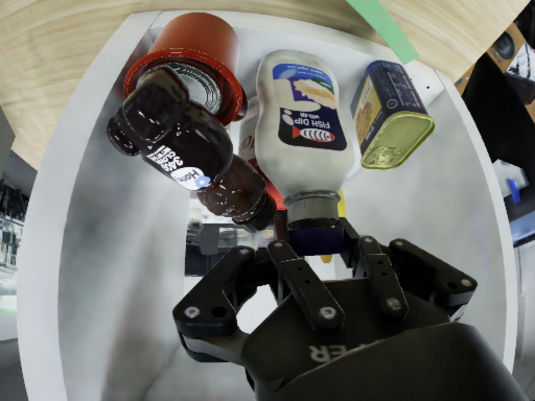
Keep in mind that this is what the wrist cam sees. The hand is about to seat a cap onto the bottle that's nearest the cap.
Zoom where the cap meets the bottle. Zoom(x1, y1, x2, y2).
zoom(260, 180, 370, 290)
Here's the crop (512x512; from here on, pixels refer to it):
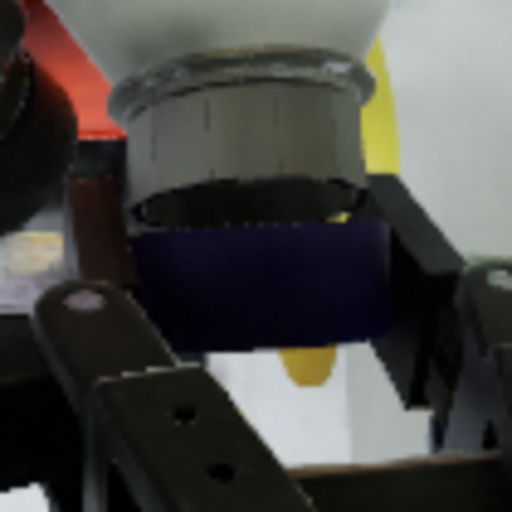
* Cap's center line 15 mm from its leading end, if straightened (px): (254, 330)

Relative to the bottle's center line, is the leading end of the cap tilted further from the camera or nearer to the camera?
Nearer
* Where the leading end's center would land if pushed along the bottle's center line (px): (247, 208)
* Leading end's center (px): (248, 229)
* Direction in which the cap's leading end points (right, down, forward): [-0.02, -0.98, 0.18]
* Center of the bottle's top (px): (249, 208)
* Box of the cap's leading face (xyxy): [110, 218, 387, 237]

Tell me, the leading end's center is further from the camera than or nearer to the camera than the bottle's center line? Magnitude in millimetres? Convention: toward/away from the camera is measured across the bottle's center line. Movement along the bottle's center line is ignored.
Can't tell exactly from this view: probably between 5.0 mm nearer and 9.0 mm further. I'd look again from closer, or from another side.
